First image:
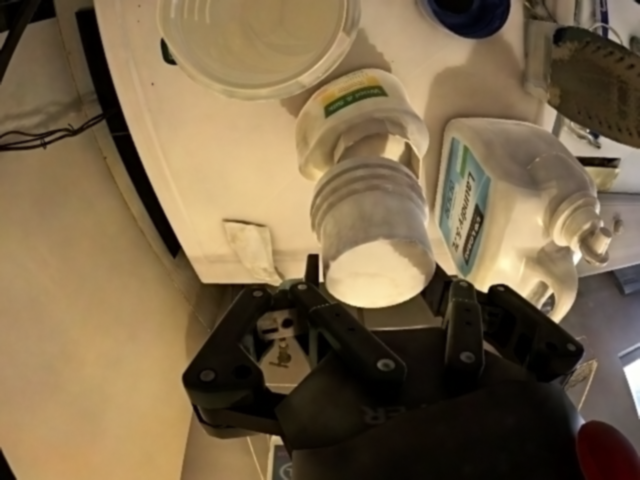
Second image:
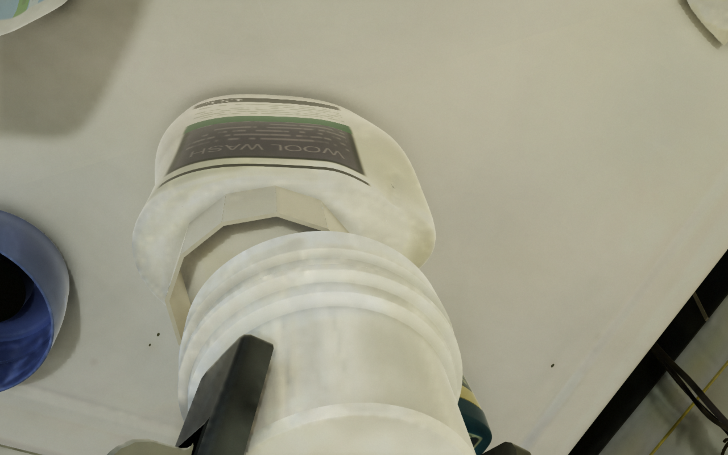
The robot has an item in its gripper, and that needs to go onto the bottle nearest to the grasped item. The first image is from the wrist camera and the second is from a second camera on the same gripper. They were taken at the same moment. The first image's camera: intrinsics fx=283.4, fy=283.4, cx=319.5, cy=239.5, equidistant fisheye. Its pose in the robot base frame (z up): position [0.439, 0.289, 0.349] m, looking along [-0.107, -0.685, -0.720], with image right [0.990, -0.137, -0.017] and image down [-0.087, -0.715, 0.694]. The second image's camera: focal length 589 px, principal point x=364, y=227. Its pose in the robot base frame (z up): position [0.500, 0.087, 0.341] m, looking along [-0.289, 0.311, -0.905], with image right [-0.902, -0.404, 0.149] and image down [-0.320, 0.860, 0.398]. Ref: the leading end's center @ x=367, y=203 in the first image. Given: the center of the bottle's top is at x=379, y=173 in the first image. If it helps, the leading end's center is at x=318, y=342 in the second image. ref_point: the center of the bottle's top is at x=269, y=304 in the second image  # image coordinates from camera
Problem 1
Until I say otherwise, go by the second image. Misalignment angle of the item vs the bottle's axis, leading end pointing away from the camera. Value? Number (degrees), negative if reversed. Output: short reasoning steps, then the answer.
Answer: If it were straight, the item would be seen about 35° from end-on
It's seen about 34° from end-on
Its tail end leans 35 - 34 = 1° toward the camera, so its leading end points away from the camera
Final answer: 1
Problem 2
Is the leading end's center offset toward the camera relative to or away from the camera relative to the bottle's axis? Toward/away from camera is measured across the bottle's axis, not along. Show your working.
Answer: The second image: leading end at x=318, y=342, bottle at x=269, y=304
The first image: leading end at x=367, y=203, bottle at x=379, y=173
Let g be the gap along the axis, d the offset away from the second image's camera, and s the offset to the right in the second image
s ≈ 14.0 mm
In the second image it looks 11.3 mm out along the axis: 0.51 g + 0.86 d - 0.06 s = 11.3
In the first image it looks 17.4 mm out along the axis: 0.53 g - 0.83 d + 0.17 s = 17.4
Solving: g = 26.2 mm, d = -1.4 mm
Final answer: Toward
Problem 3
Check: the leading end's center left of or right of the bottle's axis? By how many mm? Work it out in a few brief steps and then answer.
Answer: Leading end at x=318, y=342, bottle at x=269, y=304
Gap along the axis ≈ 26.2 mm
Pushed straight on, it lands at x=311, y=297
Its miss has a component of 42.9 px right
Scale that way ≈ 3.07 px/mm
Offset = 42.9 / 3.07 = 14.0 mm
Final answer: Right, 14.0 mm
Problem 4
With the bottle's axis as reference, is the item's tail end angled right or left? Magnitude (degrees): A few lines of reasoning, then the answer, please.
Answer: Leading end at x=318, y=342
30 mm back along its center line: x=327, y=412
If it were straight, that would be at x=327, y=413
The difference has a component of 0.5 px left
At about 4.12 px/mm, that's 0.5 / 4.12 = 0.1 mm
Its tail end leans asin(0.1 / 30) = 0° that way
Final answer: 0°
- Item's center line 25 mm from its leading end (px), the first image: x=372, y=228
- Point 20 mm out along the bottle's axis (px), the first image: x=383, y=188
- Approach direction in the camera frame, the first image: [0.02, -0.69, 0.72]
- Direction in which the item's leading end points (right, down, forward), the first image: [0.01, -0.70, 0.72]
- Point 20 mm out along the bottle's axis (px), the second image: x=269, y=339
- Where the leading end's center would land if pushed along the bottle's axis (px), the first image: x=363, y=182
